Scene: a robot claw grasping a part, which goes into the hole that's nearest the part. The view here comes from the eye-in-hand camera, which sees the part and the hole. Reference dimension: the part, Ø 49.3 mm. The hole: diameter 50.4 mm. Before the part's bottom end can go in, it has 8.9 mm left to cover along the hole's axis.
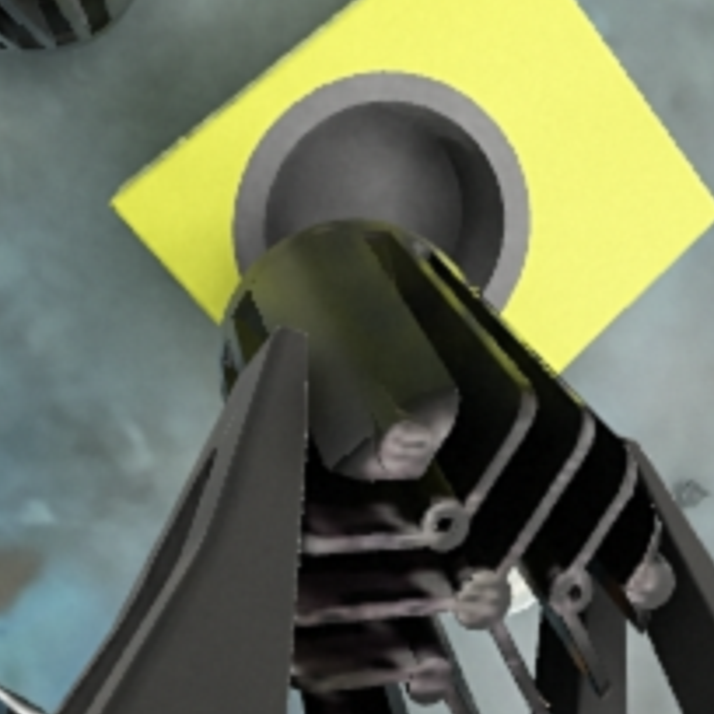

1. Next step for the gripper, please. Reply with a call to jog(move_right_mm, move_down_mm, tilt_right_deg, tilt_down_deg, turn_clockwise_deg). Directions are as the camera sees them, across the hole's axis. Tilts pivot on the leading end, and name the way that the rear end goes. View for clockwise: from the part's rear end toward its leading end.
jog(10.2, -21.6, 2, -6, 0)
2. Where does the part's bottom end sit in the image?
[350, 346]
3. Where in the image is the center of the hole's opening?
[389, 225]
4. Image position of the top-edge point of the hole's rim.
[389, 100]
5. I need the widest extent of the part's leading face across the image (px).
265
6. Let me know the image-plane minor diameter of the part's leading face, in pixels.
243
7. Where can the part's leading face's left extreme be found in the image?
[216, 354]
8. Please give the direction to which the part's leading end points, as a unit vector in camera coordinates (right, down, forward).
[-0.24, -0.13, 0.96]
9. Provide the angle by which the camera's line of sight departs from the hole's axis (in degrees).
16.8
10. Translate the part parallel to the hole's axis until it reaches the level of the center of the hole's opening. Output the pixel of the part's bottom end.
[340, 335]
